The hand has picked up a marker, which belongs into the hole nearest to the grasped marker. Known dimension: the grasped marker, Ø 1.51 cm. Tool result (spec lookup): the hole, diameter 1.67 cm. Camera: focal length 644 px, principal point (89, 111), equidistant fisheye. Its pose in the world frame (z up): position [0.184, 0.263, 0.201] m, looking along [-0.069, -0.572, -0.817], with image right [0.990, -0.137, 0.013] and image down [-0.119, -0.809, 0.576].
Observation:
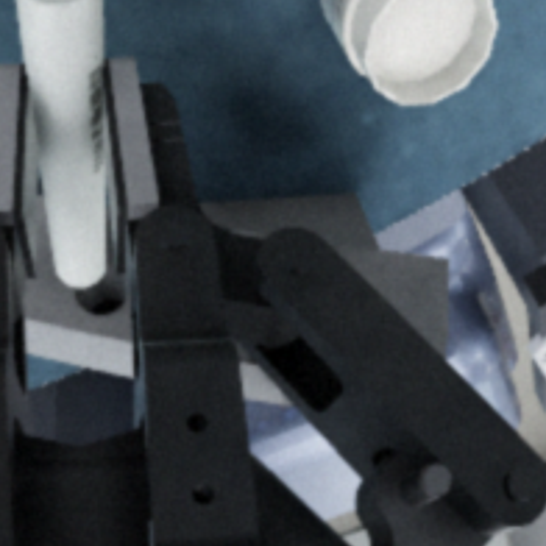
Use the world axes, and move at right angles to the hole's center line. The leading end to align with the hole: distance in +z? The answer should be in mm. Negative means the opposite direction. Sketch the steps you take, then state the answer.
Move right ≈ 3.7 mm, along [0.97, 0.07, -0.23]
Move away from the camera ≈ -5.5 mm, along [-0.24, 0.29, -0.93]
z: 3.7 × -0.23 + -5.5 × -0.93 = 4.3 mm
Answer: 4.3

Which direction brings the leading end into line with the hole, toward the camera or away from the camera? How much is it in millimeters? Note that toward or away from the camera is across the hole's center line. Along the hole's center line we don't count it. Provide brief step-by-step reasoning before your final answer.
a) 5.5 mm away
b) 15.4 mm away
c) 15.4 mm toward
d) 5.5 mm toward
Leading end at (80, 265), hole at (101, 289)
Gap along the axis ≈ 9.7 mm
Pushed straight in, it lands at (84, 277)
Its miss has a component of 16.2 px away from the camera
Scale that way ≈ 2.95 px/mm
Offset = 16.2 / 2.95 = 5.5 mm
Answer: d

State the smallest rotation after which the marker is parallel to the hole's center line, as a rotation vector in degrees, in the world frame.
[3, -2, 6]

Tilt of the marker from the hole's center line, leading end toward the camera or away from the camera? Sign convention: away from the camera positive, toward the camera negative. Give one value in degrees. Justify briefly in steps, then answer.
Leading end at (80, 265)
50 mm back along its center line: (72, 169)
If it were straight, that would be at (50, 180)
The difference has a component of 4.6 px away from the camera
At about 3.61 px/mm, that's 4.6 / 3.61 = 1.3 mm
Its tail end leans asin(1.3 / 50) = 1° that way, so its leading end points toward the camera
Answer: -1

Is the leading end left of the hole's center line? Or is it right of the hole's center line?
Left

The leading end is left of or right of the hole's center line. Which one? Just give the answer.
Left

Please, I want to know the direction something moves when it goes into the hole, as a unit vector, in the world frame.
[0.00, -0.95, -0.30]

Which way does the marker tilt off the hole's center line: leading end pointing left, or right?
Left

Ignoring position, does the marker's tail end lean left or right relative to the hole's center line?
Right
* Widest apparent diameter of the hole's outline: 55 px
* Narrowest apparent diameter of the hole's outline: 50 px
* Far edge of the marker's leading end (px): (73, 244)
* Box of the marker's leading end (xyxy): [55, 243, 106, 288]
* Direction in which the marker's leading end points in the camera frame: [0.03, 0.65, 0.76]
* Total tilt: 7 deg
